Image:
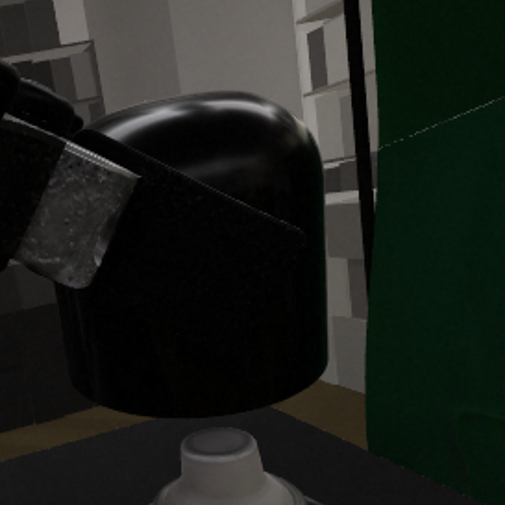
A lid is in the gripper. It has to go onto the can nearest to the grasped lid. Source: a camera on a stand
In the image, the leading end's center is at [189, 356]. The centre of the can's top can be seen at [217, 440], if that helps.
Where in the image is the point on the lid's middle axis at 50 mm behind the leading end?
[166, 115]
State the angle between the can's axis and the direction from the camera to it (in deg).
65°
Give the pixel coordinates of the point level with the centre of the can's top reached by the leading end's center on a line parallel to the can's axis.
[200, 432]
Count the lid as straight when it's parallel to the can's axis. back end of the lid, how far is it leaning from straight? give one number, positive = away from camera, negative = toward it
-8°
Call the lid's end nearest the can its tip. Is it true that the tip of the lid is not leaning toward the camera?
Yes
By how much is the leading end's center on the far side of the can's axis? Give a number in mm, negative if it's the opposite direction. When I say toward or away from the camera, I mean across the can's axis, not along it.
+4.8
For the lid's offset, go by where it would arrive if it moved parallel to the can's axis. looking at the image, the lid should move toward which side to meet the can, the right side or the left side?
the right side
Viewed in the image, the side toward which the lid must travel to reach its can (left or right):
Right
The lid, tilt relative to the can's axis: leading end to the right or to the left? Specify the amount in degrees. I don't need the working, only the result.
left, 3°
